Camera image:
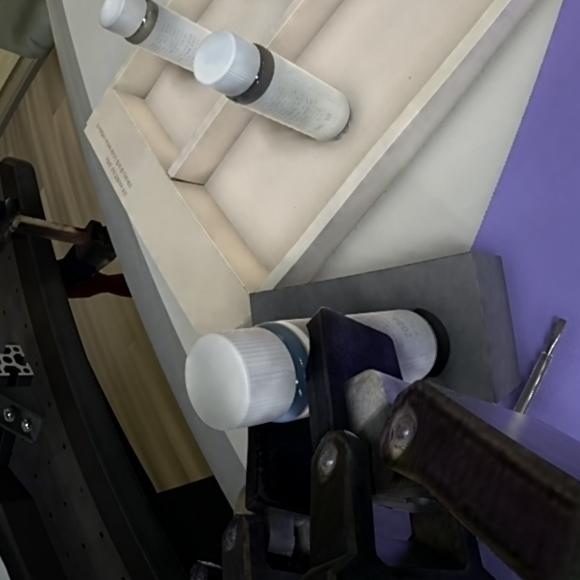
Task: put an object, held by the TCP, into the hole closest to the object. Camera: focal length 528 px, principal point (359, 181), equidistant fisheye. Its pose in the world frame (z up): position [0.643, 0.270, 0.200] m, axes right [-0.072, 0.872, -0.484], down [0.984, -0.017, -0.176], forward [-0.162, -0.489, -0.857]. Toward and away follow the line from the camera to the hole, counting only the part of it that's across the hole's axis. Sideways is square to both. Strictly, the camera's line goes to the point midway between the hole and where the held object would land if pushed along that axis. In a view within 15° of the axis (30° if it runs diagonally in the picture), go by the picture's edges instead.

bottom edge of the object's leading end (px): (415, 381)
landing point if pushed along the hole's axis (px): (412, 344)

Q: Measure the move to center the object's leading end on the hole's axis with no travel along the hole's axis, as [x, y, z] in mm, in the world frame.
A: [0.5, 0.2, 0.0]
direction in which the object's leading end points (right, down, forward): [0.57, 0.15, 0.80]
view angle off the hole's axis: 24 degrees
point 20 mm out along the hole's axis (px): (385, 353)
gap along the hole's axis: 5 mm
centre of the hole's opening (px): (412, 346)
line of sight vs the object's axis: 31 degrees

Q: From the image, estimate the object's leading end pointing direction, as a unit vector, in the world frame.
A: [-0.03, 0.11, -0.99]
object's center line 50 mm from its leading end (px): (302, 367)
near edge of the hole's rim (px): (448, 336)

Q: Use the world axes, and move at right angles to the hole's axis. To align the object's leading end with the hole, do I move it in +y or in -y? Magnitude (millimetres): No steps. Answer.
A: 0 mm

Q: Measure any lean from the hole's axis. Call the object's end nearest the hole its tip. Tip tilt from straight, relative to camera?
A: 6° toward the camera.

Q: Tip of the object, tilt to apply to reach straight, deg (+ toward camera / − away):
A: -6°
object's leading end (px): (406, 346)
